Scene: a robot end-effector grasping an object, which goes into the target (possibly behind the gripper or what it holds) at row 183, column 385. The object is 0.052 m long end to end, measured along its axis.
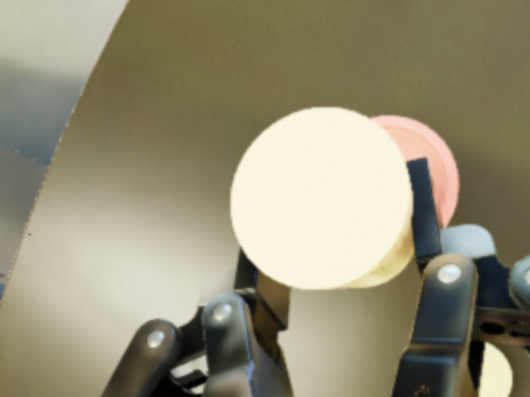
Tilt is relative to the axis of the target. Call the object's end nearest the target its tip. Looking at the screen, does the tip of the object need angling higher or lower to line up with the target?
Higher
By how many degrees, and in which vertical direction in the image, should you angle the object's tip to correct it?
2° up
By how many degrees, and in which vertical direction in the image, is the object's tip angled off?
2° down
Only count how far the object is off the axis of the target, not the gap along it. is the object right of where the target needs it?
no
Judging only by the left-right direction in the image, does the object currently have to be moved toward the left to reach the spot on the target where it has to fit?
No
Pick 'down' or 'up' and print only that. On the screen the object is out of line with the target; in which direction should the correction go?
up
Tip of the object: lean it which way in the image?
Left
